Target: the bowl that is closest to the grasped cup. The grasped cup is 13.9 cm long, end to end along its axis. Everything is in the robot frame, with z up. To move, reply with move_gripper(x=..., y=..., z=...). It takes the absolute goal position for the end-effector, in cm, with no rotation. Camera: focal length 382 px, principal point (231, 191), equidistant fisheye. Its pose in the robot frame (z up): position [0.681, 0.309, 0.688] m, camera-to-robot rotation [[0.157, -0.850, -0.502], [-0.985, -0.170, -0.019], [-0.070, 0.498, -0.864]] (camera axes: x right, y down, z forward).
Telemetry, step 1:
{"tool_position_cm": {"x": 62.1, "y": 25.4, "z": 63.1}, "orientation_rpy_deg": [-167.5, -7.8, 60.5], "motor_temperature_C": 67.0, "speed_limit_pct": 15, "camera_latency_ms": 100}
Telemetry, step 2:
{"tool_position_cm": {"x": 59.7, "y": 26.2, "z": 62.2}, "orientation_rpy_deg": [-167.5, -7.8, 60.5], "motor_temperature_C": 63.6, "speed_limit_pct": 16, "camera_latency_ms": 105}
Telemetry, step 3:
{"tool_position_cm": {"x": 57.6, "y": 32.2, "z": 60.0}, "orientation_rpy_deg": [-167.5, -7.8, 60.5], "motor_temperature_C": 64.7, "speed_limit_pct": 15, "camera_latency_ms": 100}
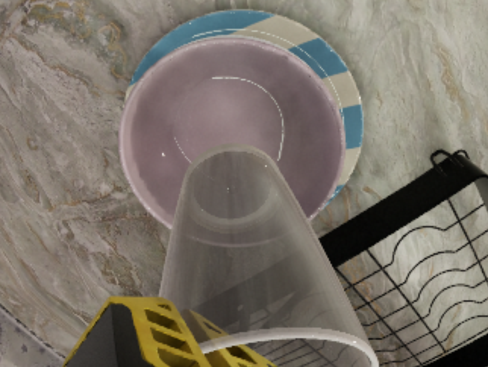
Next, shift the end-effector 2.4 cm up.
move_gripper(x=57.6, y=32.2, z=62.4)
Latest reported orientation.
[-167.5, -7.8, 60.5]
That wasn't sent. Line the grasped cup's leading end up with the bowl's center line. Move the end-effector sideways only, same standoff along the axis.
move_gripper(x=58.6, y=32.7, z=60.0)
